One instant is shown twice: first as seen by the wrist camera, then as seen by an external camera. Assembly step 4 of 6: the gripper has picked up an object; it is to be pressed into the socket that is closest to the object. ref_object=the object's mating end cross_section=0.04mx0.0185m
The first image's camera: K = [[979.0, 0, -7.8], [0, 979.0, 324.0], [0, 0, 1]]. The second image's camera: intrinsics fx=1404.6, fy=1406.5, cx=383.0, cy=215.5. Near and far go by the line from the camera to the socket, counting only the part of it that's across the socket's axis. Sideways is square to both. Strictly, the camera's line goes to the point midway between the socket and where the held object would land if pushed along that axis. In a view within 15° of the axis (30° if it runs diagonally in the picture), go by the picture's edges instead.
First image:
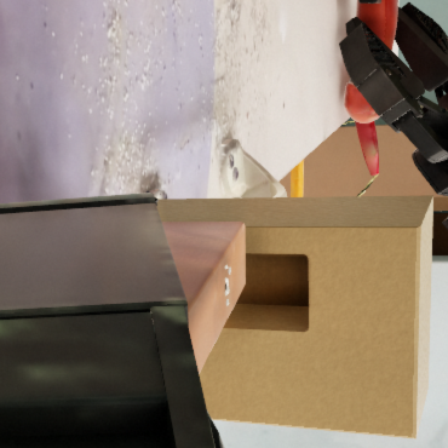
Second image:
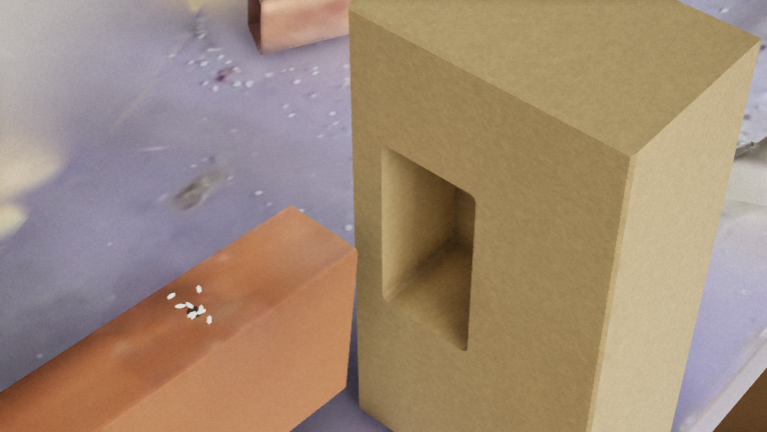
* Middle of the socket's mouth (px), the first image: [230, 291]
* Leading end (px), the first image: [172, 254]
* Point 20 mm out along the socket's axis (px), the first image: [211, 312]
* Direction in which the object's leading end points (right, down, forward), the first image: [0.37, -0.31, 0.88]
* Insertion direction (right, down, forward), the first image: [0.46, -0.32, 0.83]
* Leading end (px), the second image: [317, 299]
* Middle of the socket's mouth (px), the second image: [425, 252]
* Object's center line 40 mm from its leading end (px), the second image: [169, 405]
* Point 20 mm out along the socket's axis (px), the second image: [358, 310]
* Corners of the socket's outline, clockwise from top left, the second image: [381, 143], [476, 197], [467, 353], [382, 299]
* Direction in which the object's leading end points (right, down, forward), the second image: [0.66, -0.46, 0.60]
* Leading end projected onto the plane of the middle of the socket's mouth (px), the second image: [368, 256]
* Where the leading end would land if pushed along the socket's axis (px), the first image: [188, 240]
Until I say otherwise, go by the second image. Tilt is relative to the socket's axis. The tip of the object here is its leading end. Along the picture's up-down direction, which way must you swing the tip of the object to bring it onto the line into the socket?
Upward
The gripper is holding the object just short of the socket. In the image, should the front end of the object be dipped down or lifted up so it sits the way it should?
up
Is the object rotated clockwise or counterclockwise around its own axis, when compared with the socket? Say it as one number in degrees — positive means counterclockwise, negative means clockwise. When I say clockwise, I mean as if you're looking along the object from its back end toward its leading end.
-1
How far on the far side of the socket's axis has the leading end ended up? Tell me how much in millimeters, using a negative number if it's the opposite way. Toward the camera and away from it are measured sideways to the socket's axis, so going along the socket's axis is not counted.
+17.8
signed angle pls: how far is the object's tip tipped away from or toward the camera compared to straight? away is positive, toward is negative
+5°
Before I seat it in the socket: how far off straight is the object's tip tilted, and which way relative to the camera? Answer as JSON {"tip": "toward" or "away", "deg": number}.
{"tip": "away", "deg": 5}
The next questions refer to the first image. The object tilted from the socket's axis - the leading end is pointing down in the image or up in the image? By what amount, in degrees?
Down, 1°
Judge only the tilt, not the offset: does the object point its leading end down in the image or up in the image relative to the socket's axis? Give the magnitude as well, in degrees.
Down, 1°
